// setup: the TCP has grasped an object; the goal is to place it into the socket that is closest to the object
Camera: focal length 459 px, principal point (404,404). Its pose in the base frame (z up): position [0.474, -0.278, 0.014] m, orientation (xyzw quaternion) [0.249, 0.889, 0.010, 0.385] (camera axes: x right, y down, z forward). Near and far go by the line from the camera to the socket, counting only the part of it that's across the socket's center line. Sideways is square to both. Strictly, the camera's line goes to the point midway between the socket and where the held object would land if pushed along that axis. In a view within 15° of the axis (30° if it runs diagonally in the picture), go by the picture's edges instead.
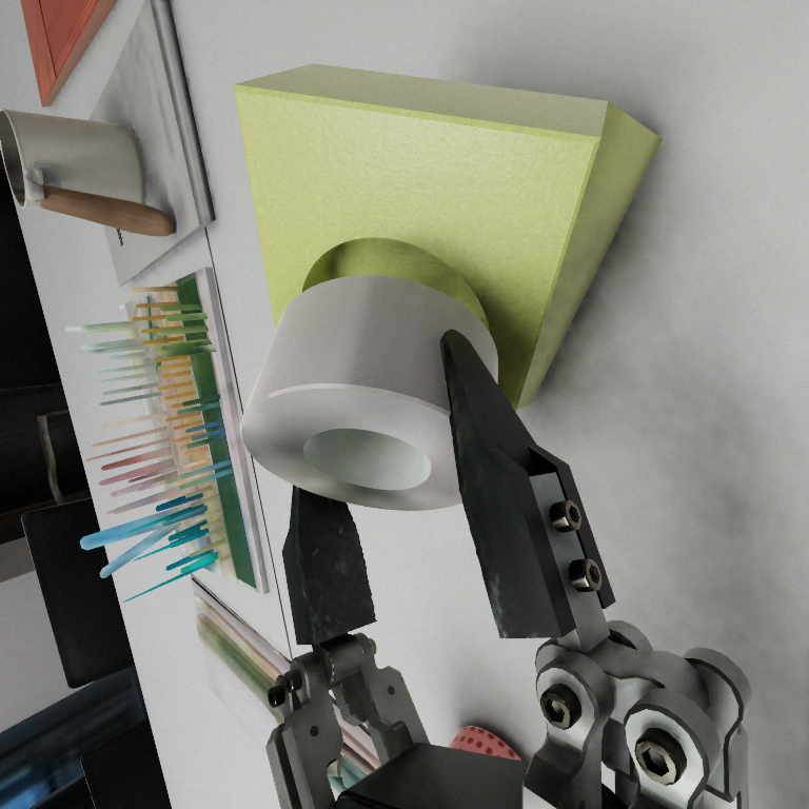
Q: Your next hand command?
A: Swing the object's rear end 17° to the left and 6° nearer to the camera, pivoting on its leading end. Shift the object 2.7 mm to the left and 4.6 mm further from the camera. Then push it straight in.
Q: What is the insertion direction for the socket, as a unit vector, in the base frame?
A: [0.00, -0.53, -0.85]
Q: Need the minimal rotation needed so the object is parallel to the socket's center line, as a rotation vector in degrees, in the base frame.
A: [18, -2, 1]
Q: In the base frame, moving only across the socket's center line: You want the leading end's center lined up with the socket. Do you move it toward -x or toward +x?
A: +x
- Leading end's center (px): (386,361)
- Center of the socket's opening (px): (391,337)
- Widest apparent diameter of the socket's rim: 205 px
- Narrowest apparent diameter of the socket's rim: 159 px
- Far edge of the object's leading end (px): (349,410)
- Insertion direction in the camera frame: [0.34, -0.64, 0.69]
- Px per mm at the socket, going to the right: 3.2
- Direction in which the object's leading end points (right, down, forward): [0.12, -0.82, 0.55]
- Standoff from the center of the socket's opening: 15.4 mm
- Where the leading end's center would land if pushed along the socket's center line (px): (404,332)
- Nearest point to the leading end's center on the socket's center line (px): (372,365)
